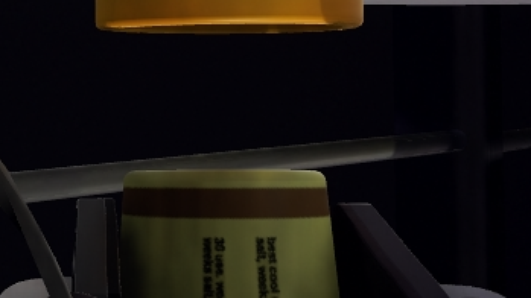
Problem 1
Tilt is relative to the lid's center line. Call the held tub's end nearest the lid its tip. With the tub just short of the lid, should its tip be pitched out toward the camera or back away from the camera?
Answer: Out toward the camera
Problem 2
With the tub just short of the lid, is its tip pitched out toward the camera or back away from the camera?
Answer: Back away from the camera
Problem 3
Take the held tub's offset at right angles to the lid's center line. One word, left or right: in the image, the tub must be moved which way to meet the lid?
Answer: right
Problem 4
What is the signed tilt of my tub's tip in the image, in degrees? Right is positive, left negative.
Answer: -2°
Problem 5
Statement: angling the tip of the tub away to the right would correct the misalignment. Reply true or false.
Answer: true
